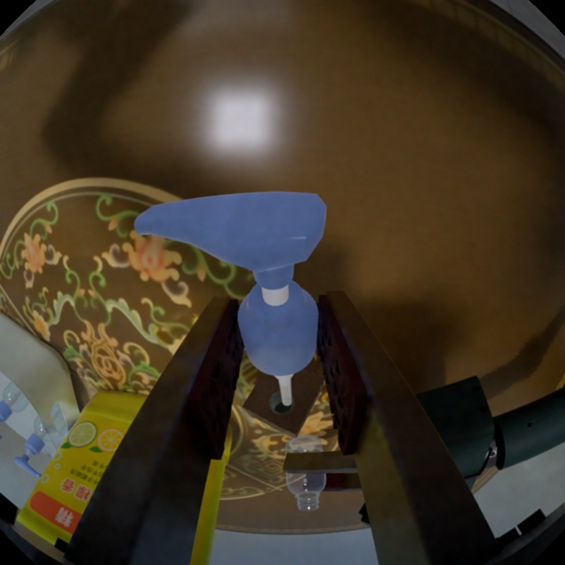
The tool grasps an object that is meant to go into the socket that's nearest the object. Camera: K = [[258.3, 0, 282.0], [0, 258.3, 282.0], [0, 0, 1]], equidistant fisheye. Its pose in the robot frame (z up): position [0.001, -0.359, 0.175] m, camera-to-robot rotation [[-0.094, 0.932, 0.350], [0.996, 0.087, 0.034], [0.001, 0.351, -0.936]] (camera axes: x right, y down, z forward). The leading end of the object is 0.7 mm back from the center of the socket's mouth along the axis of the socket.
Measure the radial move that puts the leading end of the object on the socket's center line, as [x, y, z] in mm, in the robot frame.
[0.6, -2.5, 0.4]
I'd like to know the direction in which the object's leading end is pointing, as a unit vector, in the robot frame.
[0.89, 0.13, -0.44]
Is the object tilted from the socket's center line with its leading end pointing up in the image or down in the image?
Down
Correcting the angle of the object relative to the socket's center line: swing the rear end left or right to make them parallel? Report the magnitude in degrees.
0°
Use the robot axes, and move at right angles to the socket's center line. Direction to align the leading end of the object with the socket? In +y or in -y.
-y
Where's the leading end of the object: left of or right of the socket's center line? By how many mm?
Right, 2.6 mm
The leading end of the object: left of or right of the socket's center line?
Right
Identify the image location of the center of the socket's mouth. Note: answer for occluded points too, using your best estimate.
(281, 402)
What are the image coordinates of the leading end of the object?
(287, 401)
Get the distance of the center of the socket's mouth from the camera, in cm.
12.9 cm
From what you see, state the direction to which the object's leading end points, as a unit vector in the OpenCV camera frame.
[0.05, 0.68, 0.73]
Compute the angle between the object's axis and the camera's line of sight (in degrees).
17°
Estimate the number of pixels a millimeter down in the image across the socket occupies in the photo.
2.0
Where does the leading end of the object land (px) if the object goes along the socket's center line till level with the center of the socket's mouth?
(287, 401)
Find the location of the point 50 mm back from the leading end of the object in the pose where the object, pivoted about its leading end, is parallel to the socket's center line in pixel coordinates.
(282, 367)
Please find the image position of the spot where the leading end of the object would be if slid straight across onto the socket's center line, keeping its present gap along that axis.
(281, 402)
